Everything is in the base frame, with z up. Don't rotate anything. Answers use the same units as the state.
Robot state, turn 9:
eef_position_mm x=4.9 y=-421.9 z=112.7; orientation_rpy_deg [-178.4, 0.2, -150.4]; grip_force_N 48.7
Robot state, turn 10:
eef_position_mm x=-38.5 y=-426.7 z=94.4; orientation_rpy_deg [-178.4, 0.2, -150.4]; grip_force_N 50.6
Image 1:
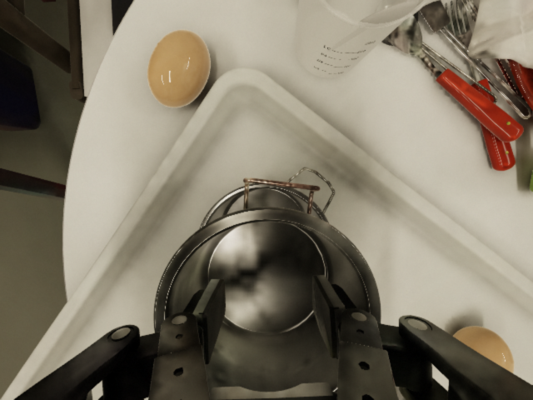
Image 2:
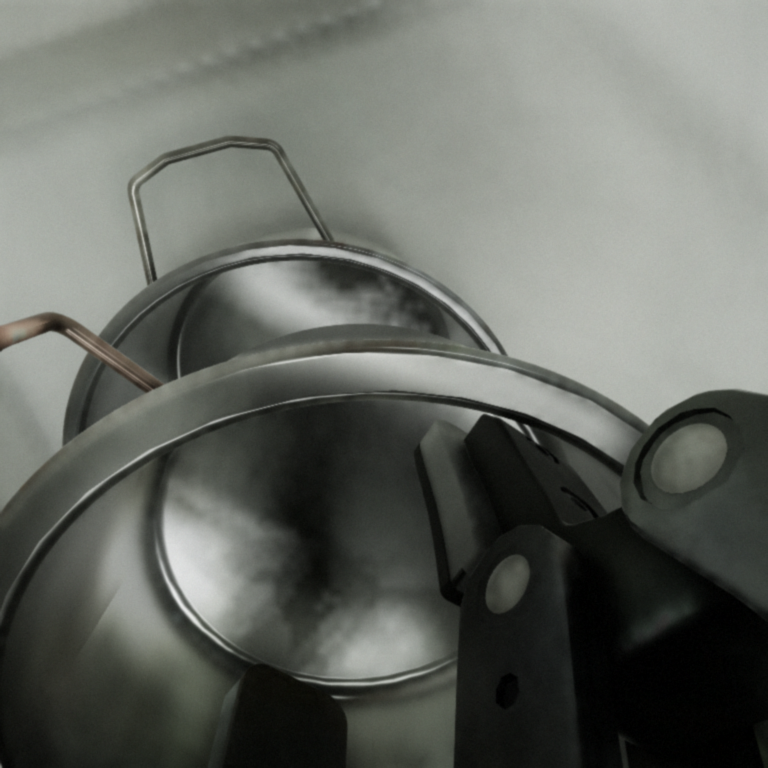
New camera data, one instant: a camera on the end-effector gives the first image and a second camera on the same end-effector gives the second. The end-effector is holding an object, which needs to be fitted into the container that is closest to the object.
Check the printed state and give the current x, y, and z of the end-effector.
x=-38.5 y=-426.7 z=94.4
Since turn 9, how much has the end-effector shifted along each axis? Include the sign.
x=-43.4 y=-4.8 z=-18.3
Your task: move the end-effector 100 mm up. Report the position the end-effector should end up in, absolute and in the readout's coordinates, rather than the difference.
x=-38.5 y=-426.7 z=194.4
